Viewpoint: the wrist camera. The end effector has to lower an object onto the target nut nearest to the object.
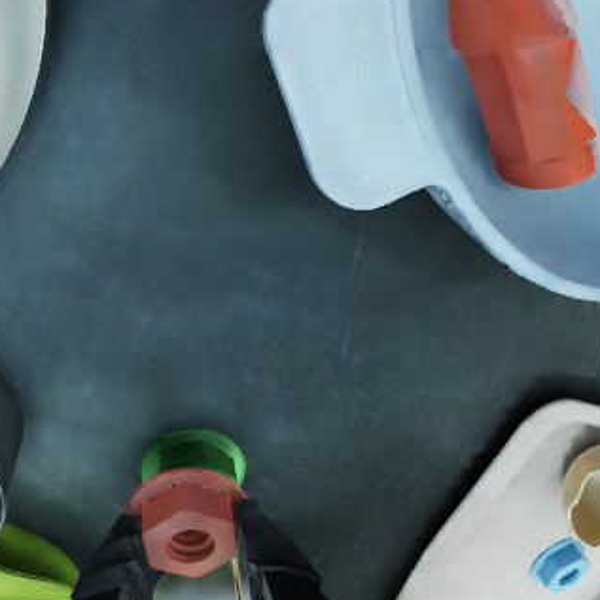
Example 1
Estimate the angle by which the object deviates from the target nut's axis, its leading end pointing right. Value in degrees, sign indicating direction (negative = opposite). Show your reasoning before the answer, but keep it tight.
Leading end at [187, 512]
10 mm back along its center line: [189, 538]
If it were straight, that would be at [189, 538]
The difference has a component of 0.3 px left
At about 3.76 px/mm, that's 0.3 / 3.76 = 0.1 mm
Its back end leans asin(0.1 / 10) = 1° that way, so its leading end points right
Answer: 1

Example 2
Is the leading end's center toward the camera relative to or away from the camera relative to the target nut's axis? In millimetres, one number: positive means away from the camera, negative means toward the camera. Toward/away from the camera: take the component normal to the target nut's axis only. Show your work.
Leading end at [187, 512], target nut at [196, 495]
Gap along the axis ≈ 13.7 mm
Pushed straight on, it lands at [183, 479]
Its miss has a component of 17.8 px toward the camera
Scale that way ≈ 2.42 px/mm
Offset = 17.8 / 2.42 = 7.4 mm
Answer: -7.4

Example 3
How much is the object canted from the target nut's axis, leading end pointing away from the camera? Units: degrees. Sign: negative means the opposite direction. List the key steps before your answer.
Leading end at [187, 512]
10 mm back along its center line: [189, 538]
If it were straight, that would be at [189, 538]
The difference has a component of 0.2 px toward the camera
At about 2.5 px/mm, that's 0.2 / 2.5 = 0.1 mm
Its back end leans asin(0.1 / 10) = 1° that way, so its leading end points away from the camera
Answer: 1
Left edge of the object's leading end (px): [126, 518]
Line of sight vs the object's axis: 45°
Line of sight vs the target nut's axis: 44°
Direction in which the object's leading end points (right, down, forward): [-0.13, -0.57, 0.81]
